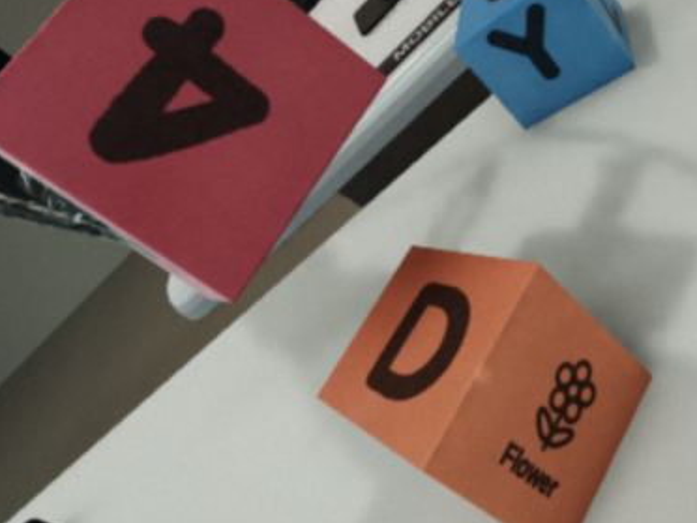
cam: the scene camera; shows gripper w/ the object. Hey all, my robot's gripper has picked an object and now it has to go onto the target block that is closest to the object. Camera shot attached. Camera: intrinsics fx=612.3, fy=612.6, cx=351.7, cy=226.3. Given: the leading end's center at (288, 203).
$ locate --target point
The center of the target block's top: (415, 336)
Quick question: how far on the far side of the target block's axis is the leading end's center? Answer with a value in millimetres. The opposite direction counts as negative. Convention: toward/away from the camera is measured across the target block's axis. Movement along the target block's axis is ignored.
2
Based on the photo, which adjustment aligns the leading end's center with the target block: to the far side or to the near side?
near side
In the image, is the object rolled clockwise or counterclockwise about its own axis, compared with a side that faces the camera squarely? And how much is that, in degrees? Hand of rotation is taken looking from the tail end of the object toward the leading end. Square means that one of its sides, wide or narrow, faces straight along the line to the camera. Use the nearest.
counterclockwise, 13 degrees
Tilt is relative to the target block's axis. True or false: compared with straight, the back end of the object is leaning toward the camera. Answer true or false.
false
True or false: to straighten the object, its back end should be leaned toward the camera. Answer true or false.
true
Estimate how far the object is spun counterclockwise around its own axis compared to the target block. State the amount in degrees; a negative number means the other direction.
1
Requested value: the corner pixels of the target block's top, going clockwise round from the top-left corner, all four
(411, 243), (539, 261), (421, 472), (314, 397)
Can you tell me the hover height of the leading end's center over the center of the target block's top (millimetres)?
46 mm
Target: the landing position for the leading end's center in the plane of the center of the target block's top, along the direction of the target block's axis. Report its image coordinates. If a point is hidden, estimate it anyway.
(426, 316)
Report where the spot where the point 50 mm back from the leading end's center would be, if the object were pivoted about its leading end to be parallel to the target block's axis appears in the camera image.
(84, 36)
